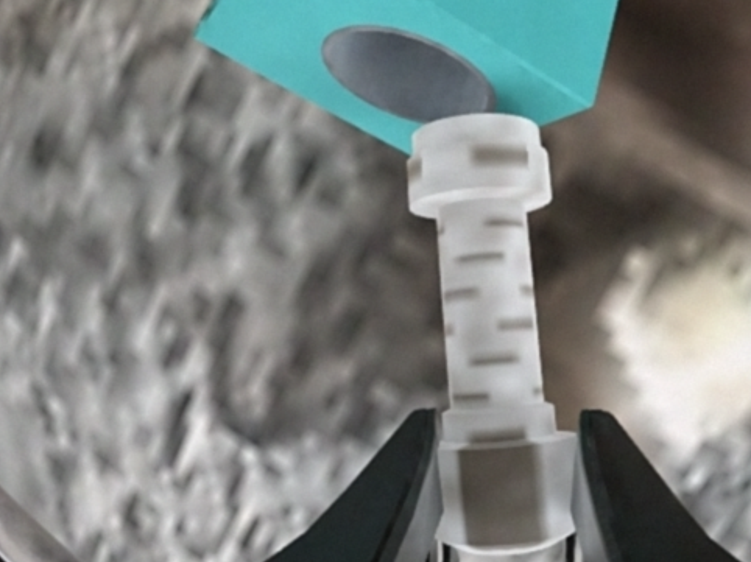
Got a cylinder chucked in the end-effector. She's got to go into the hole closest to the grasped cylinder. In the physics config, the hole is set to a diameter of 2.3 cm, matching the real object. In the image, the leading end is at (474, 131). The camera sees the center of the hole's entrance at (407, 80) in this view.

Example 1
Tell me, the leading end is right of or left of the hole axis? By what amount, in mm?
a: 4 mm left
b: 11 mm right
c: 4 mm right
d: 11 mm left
b
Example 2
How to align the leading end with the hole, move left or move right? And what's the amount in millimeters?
Left, 11 mm
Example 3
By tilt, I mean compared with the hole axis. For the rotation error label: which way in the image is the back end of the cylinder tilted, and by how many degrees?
Right, 21°
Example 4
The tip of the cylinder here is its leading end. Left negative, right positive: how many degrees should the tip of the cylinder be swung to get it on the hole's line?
21°
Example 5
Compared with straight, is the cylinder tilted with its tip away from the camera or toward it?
It's tilted with its tip toward the camera.
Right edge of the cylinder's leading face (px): (536, 131)
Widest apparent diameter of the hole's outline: 167 px
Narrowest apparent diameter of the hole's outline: 76 px
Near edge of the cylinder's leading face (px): (487, 109)
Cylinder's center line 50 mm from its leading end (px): (507, 513)
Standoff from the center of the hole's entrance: 5 mm
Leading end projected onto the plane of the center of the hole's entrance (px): (484, 100)
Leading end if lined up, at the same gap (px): (395, 110)
